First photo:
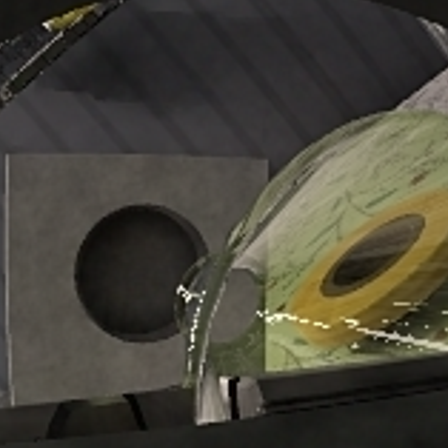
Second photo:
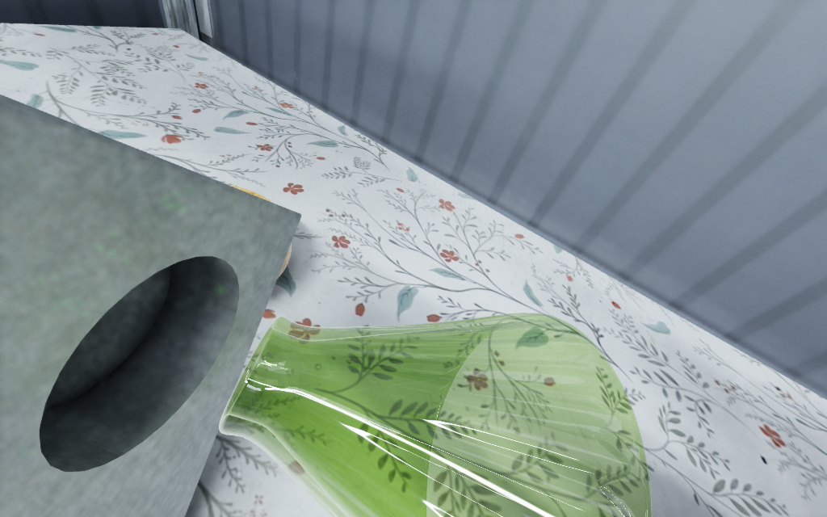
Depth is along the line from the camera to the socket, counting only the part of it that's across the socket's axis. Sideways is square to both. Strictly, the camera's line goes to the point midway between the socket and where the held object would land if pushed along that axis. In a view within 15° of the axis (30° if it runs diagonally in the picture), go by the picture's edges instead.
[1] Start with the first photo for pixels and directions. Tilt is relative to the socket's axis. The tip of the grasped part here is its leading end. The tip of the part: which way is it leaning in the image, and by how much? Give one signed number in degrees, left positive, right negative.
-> 14°
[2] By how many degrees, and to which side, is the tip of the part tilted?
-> 14° to the left
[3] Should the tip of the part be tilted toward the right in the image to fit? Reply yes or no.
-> yes
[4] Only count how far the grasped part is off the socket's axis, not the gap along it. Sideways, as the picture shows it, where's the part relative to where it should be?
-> Too far right
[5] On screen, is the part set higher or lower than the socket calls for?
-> lower
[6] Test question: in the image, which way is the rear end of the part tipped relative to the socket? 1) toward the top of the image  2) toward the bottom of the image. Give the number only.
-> 2
